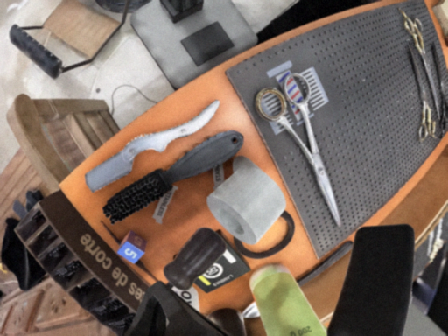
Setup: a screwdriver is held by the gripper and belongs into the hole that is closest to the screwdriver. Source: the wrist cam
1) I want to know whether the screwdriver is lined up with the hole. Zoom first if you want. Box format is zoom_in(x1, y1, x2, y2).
zoom_in(140, 210, 260, 330)
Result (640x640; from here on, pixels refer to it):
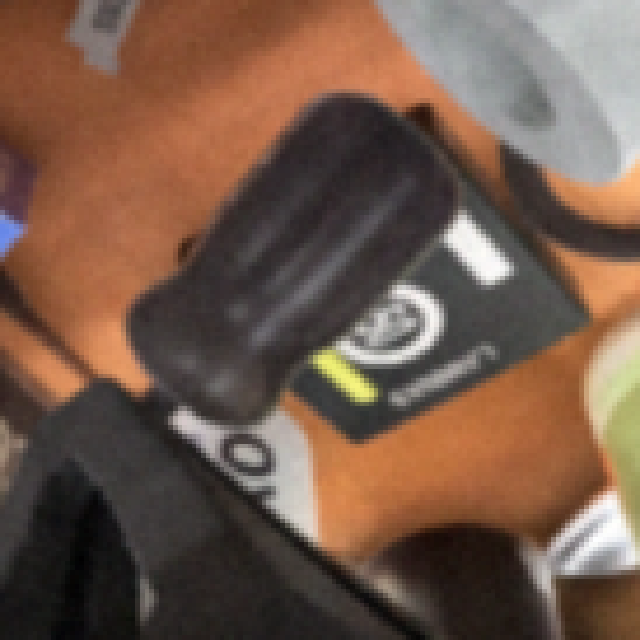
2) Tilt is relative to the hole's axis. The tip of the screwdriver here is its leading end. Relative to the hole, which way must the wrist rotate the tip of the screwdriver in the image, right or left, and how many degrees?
Right, 4 degrees
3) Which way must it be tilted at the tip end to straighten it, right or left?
right
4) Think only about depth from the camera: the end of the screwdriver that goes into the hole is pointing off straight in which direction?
Toward the camera
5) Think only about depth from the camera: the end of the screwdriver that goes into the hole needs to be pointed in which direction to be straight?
Away from the camera
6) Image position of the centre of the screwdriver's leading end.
(408, 130)
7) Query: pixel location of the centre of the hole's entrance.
(482, 62)
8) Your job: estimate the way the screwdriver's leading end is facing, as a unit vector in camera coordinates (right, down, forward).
[0.63, -0.65, 0.42]
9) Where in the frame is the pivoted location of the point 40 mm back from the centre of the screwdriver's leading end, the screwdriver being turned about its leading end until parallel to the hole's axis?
(190, 336)
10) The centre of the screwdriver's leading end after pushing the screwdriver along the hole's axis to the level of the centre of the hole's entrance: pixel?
(479, 60)
